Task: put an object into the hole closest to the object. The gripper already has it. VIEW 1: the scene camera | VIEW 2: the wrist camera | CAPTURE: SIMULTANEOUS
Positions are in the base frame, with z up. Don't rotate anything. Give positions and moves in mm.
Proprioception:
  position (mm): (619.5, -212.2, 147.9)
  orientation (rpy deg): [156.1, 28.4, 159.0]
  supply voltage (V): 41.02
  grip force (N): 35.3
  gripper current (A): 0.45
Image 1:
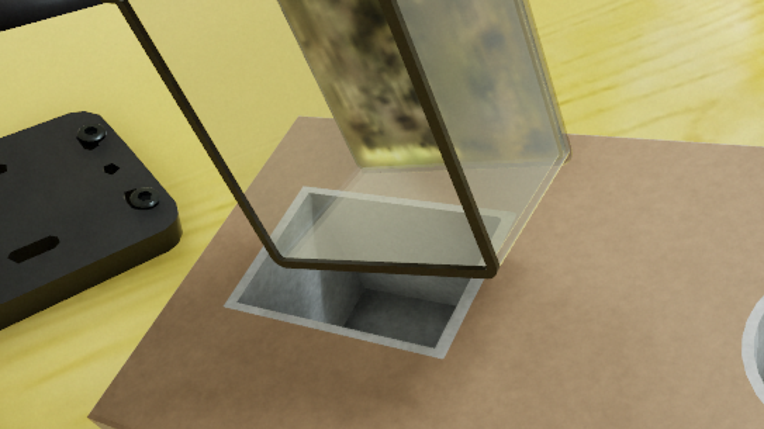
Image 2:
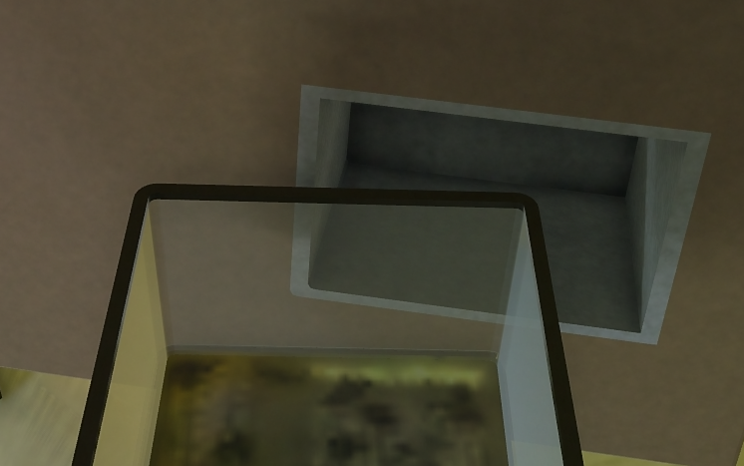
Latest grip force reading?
35.3 N
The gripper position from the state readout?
(619.5, -212.2, 147.9)
